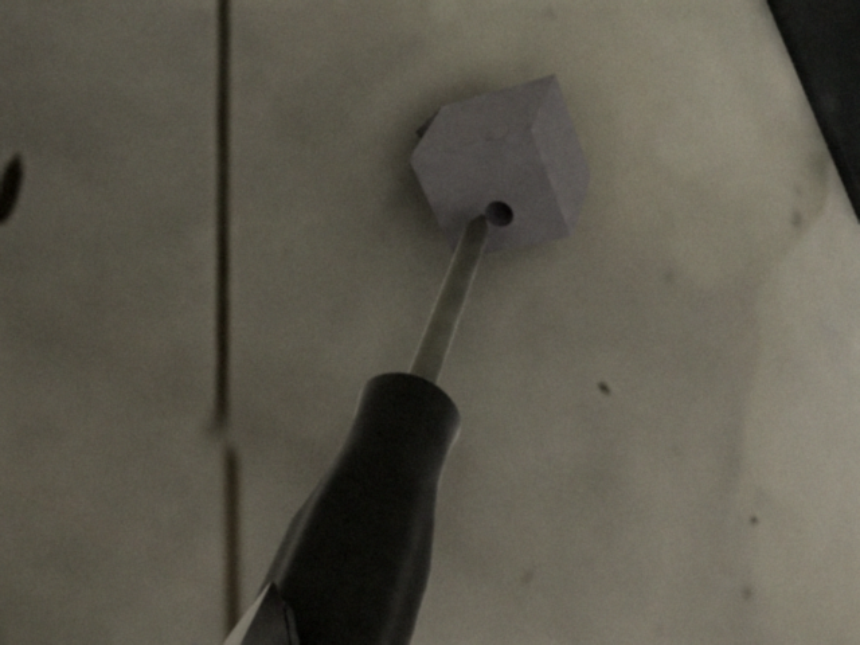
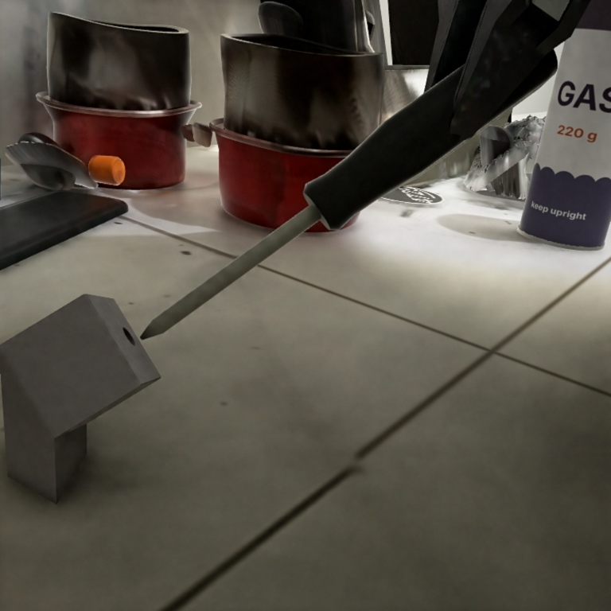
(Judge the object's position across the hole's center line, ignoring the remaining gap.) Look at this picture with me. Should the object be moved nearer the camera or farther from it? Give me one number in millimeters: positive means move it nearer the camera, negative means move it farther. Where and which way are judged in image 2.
-2.1 mm
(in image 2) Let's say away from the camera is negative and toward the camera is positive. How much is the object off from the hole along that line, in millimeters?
+2.1 mm
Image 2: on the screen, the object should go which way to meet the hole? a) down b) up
b
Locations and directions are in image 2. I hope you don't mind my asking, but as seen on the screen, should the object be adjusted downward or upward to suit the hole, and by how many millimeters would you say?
Upward, 2.2 mm
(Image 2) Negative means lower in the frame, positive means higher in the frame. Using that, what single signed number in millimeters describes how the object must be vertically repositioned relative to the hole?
+2.2 mm
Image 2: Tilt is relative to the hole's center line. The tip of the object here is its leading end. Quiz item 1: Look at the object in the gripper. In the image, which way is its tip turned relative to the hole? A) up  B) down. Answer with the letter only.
B
